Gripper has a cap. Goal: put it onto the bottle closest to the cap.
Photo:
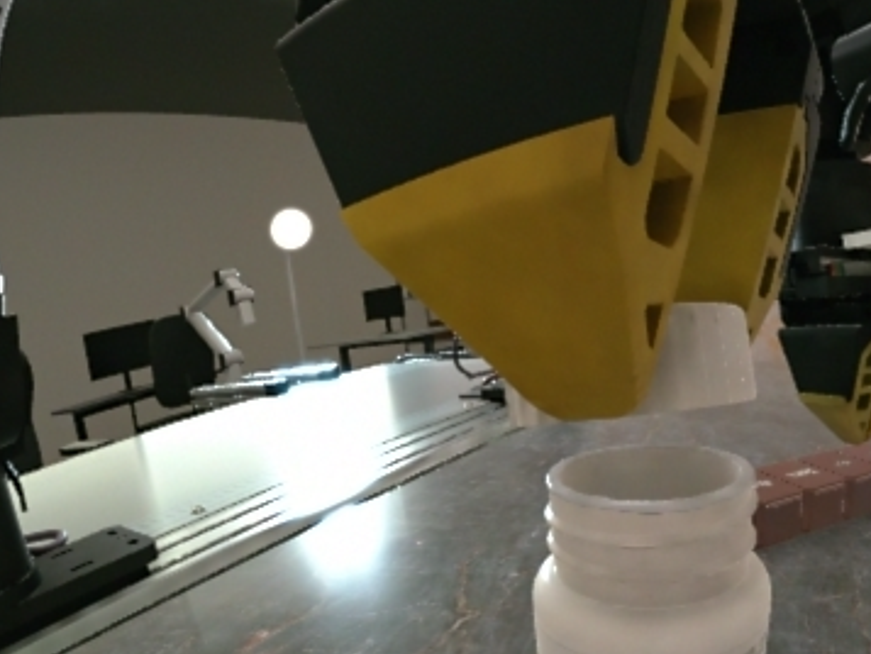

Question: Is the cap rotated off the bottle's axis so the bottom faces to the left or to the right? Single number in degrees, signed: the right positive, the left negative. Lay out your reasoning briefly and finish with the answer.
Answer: Bottom at [632, 410]
10 mm back along its center line: [625, 351]
If it were straight, that would be at [629, 350]
The difference has a component of 4.1 px to the left
At about 5.99 px/mm, that's 4.1 / 5.99 = 0.7 mm
Its top leans asin(0.7 / 10) = 4° that way, so its bottom points to the right
Answer: 4
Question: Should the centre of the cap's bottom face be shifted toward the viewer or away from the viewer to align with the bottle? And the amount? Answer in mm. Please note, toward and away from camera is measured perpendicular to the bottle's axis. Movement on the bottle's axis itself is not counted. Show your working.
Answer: Bottom at [632, 410], bottle at [649, 469]
Gap along the axis ≈ 9.9 mm
Pushed straight on, it lands at [635, 466]
Its miss has a component of 3.0 px away from the viewer
Scale that way ≈ 1.7 px/mm
Offset = 3.0 / 1.7 = 1.8 mm
Answer: 1.8 mm toward
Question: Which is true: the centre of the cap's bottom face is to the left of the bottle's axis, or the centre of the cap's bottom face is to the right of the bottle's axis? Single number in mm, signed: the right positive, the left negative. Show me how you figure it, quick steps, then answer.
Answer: Bottom at [632, 410], bottle at [649, 469]
Gap along the axis ≈ 9.9 mm
Pushed straight on, it lands at [635, 466]
Its miss has a component of 13.8 px to the left
Scale that way ≈ 5.81 px/mm
Offset = 13.8 / 5.81 = 2.4 mm
Answer: -2.4
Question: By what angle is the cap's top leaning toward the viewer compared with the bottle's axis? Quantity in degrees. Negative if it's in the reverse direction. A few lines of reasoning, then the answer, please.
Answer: If it were straight, the cap would be seen about 79° from end-on
It's seen about 88° from end-on
Its top leans 88 - 79 = 9° away from the viewer, so its bottom points toward the viewer
Answer: -9
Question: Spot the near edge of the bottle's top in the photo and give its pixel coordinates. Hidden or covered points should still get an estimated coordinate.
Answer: [652, 506]
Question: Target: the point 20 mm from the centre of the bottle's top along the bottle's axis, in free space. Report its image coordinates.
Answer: [643, 350]
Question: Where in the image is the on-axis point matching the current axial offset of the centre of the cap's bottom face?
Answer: [647, 411]
